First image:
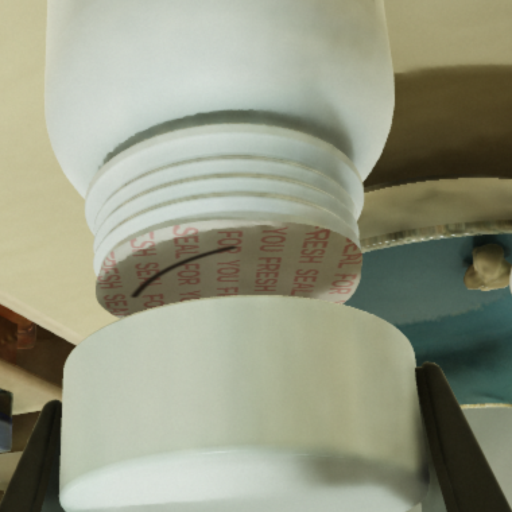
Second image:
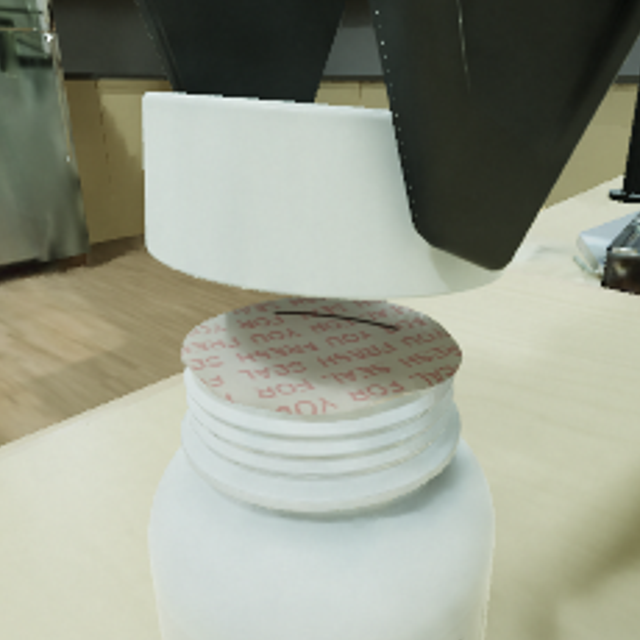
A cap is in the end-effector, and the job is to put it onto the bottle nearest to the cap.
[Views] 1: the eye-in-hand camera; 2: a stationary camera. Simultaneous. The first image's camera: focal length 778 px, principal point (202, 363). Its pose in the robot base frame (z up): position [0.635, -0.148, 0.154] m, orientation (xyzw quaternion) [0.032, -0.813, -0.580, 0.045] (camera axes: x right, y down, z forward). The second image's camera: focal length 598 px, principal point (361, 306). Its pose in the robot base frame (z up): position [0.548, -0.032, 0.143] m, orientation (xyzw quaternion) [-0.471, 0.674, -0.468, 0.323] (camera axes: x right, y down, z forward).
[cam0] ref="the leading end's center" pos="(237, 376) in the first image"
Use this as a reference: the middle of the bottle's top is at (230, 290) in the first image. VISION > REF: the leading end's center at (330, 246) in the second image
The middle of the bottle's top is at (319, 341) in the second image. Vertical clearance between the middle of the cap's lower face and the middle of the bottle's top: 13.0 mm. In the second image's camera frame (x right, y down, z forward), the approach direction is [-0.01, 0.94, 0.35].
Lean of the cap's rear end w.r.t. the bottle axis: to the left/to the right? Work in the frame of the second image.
Right
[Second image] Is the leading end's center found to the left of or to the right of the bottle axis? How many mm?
Right, 1.7 mm
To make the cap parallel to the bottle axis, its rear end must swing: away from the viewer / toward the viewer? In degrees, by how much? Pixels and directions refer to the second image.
Toward, 2°
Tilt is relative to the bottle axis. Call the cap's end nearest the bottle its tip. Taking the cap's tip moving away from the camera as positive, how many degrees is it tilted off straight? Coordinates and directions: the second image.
-2°
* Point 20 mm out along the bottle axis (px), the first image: (238, 432)
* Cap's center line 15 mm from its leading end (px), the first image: (243, 490)
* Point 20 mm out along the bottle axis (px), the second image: (316, 192)
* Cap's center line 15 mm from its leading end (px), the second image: (338, 124)
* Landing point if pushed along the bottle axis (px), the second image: (332, 339)
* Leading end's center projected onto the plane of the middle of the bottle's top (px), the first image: (232, 284)
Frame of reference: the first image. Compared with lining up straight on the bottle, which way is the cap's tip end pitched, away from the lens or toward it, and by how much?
Away from the lens, 5°
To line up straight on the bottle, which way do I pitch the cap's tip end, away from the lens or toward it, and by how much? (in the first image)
Toward the lens, 5°
